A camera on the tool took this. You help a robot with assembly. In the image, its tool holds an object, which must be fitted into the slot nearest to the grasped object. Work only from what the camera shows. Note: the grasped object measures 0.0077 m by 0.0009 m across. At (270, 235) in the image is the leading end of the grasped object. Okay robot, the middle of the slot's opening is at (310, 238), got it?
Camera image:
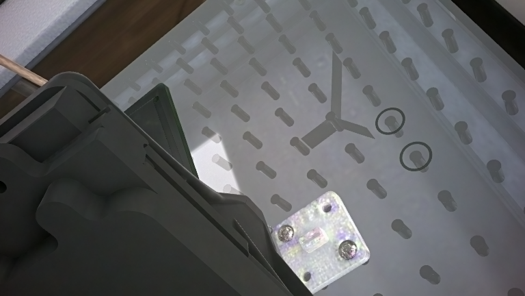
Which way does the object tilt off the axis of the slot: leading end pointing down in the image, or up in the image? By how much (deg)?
Hard to tell from this view: somewhere between 24° up and 6° down. A closer look or another angle would help.

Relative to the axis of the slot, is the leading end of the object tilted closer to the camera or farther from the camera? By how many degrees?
Unclear from this view: probably between 25° closer and 4° farther. I'd look again from closer, or from another side.

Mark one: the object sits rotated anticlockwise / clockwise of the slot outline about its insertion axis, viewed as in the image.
anticlockwise

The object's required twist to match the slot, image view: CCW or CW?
CW

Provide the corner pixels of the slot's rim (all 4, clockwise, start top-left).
(301, 241), (318, 230), (320, 234), (303, 245)

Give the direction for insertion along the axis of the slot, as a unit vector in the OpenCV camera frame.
[0.51, 0.40, 0.76]

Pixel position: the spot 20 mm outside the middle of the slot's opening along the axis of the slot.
(291, 226)

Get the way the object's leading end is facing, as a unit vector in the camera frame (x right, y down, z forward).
[0.52, 0.42, 0.74]

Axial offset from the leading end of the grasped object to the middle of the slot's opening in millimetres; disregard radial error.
32.2 mm

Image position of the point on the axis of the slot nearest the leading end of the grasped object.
(278, 218)

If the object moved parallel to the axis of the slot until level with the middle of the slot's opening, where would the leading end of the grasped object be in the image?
(303, 253)

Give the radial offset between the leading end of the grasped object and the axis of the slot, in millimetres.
8.1 mm
